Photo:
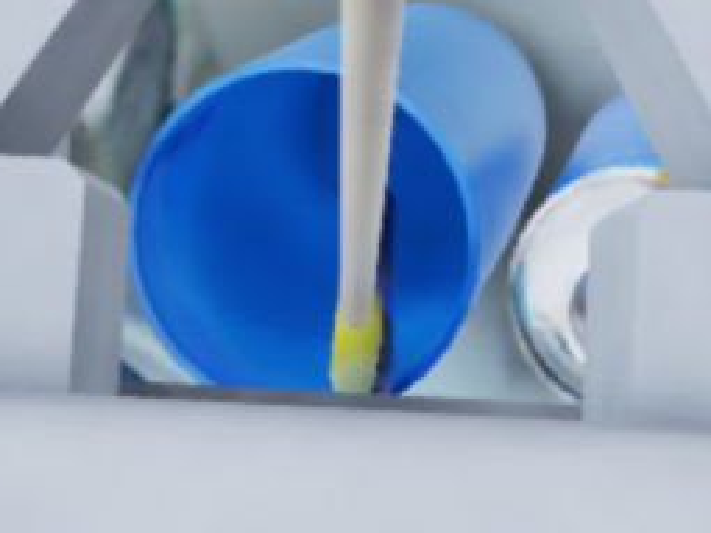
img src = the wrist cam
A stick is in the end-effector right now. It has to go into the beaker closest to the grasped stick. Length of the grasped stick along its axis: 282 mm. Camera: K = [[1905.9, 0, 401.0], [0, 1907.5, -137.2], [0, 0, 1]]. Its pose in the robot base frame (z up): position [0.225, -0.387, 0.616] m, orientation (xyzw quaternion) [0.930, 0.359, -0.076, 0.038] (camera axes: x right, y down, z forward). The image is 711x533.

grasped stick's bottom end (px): (355, 315)
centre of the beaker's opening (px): (299, 240)
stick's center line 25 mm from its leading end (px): (357, 294)
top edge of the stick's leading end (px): (355, 299)
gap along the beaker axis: 23 mm
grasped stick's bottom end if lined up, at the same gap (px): (273, 265)
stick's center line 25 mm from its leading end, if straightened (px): (328, 350)
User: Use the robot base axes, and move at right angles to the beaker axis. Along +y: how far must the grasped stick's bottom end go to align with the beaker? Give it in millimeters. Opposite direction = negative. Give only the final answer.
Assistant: -4
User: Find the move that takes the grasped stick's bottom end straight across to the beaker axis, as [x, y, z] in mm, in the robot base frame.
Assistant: [-17.9, -4.3, 0.0]
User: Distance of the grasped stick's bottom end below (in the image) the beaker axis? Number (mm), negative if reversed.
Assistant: 9
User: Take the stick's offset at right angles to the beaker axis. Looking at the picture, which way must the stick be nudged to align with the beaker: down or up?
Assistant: Up
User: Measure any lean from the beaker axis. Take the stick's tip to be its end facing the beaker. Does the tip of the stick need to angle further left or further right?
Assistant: Further right
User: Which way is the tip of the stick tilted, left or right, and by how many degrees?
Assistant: Left, 11 degrees
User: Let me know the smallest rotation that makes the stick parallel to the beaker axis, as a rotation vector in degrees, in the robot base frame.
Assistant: [24, 7, 0]
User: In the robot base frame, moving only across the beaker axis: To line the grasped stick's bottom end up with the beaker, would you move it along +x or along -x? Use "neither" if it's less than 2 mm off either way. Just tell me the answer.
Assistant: -x
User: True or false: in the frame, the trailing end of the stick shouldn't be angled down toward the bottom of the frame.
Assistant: False
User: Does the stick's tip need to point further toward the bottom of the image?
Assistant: No
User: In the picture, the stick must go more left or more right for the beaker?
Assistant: More left
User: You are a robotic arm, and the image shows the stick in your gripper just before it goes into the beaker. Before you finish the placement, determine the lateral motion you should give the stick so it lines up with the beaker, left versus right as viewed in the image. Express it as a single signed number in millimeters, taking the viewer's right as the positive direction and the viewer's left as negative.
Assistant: -16 mm
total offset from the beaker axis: 18 mm
